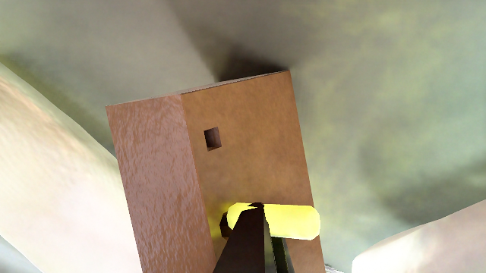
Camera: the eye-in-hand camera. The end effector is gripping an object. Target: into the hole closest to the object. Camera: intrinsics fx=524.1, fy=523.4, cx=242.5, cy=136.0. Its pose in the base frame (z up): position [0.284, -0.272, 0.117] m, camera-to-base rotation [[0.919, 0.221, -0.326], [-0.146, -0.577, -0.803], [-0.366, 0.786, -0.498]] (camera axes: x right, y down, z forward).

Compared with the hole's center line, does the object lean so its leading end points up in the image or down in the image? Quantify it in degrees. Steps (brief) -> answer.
Leading end at (232, 217)
20 mm back along its center line: (286, 220)
If it were straight, that would be at (286, 220)
The difference has a component of 0.5 px down in the image
At about 3.68 px/mm, that's 0.5 / 3.68 = 0.1 mm
Its rear end leans asin(0.1 / 20) = 0° that way
So: 0°
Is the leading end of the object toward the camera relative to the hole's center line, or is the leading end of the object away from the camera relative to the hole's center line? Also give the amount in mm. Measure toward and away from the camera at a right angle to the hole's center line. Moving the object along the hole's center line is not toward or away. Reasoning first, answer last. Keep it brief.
Leading end at (232, 217), hole at (230, 225)
Gap along the axis ≈ 0.2 mm
Pushed straight in, it lands at (232, 217)
Its miss has a component of 1.4 px away from the camera
Scale that way ≈ 2.23 px/mm
Offset = 1.4 / 2.23 = 0.6 mm
So: away, 0.6 mm
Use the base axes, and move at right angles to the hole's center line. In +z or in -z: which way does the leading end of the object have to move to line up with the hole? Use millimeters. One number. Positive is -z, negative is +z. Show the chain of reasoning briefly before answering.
Move down in the image ≈ 2.5 mm, along [0.21, -0.43, 0.88]
Move away from the camera ≈ -0.6 mm, along [0.39, -0.79, -0.48]
z: 2.5 × 0.88 + -0.6 × -0.48 = 2.5 mm
So: -2.5
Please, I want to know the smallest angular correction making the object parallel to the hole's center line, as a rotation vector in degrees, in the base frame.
[0, 0, 0]
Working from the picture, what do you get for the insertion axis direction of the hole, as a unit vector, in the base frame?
[-0.90, -0.45, 0.00]
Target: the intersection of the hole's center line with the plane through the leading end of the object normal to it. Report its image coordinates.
(230, 225)
